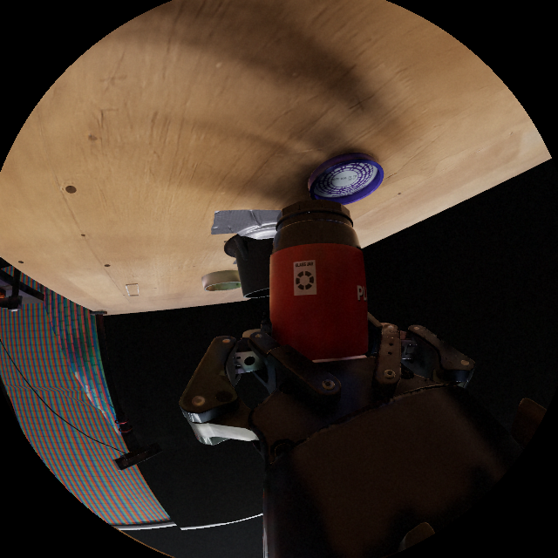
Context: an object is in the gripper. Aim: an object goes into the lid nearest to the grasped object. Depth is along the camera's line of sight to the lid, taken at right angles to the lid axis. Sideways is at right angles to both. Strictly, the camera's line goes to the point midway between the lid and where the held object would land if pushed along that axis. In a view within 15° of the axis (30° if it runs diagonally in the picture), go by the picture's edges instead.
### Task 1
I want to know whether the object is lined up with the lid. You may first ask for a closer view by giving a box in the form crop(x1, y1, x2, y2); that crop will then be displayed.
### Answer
crop(140, 110, 440, 410)
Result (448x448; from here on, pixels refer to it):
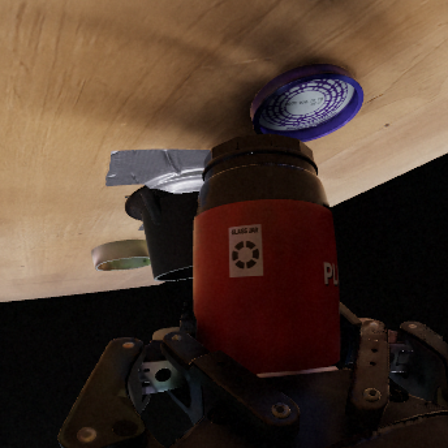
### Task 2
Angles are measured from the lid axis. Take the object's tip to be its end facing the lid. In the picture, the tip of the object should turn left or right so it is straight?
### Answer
left
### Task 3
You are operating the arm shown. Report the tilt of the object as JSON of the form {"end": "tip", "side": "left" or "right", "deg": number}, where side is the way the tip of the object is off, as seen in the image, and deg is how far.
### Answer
{"end": "tip", "side": "right", "deg": 10}
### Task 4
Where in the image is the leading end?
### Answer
(258, 160)
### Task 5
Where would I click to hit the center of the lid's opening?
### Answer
(309, 113)
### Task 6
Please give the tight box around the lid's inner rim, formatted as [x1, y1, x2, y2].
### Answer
[259, 79, 358, 140]
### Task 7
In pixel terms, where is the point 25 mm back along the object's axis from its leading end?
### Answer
(261, 203)
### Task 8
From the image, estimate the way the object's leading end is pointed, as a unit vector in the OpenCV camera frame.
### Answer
[-0.01, -0.99, 0.17]
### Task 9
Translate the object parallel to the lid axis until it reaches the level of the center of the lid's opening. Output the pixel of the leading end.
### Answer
(250, 132)
